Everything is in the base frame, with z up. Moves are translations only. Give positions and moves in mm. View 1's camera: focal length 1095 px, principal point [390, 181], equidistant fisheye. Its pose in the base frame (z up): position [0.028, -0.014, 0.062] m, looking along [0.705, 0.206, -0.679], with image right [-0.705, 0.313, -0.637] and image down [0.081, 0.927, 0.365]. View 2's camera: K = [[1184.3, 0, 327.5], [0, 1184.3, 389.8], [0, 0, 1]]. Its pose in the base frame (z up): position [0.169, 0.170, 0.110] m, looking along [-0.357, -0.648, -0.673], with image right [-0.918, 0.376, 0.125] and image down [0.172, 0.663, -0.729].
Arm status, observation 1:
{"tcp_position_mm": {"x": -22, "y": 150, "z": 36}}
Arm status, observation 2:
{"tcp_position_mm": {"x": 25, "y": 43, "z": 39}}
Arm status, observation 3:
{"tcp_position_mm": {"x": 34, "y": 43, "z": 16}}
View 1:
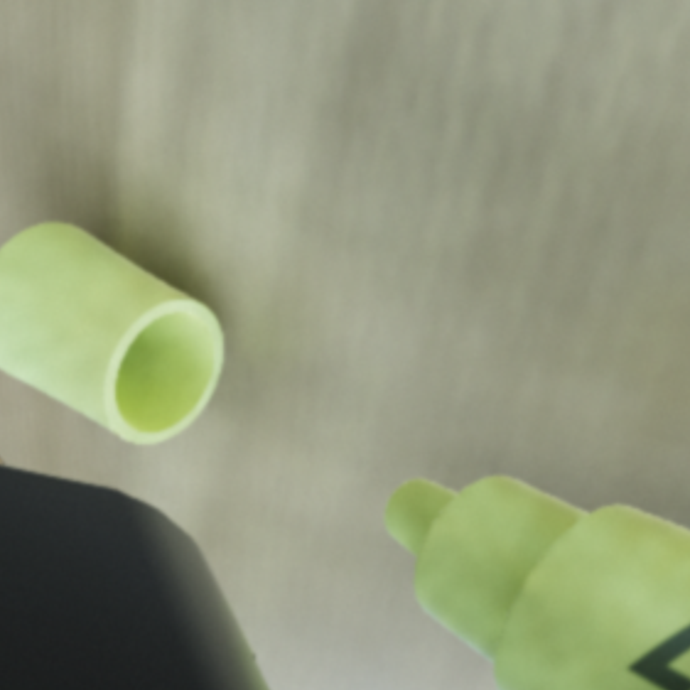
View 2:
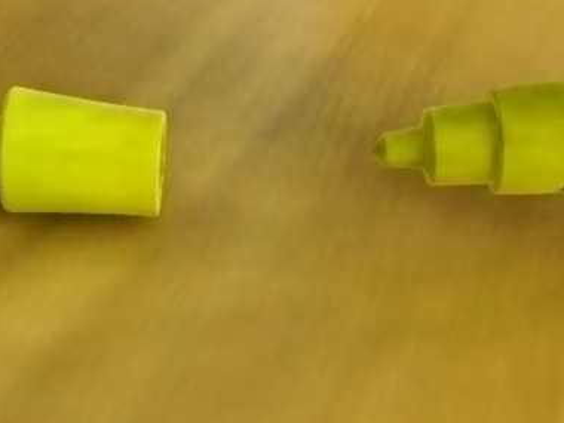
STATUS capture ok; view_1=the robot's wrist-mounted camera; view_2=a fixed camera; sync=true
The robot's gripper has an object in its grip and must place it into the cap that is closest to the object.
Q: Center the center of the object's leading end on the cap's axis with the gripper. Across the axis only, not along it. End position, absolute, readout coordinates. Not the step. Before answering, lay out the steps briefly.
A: Now at {"x": 34, "y": 43, "z": 16}
Move by {"x": 2, "y": 4, "z": -3}
x: 34 + 2 = 36
y: 43 + 4 = 47
z: 16 - 3 = 13
So: {"x": 36, "y": 47, "z": 13}
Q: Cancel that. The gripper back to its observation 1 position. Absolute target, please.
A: {"x": -22, "y": 150, "z": 36}
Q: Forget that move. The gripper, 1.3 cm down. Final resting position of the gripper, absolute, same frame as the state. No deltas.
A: {"x": 34, "y": 43, "z": 3}
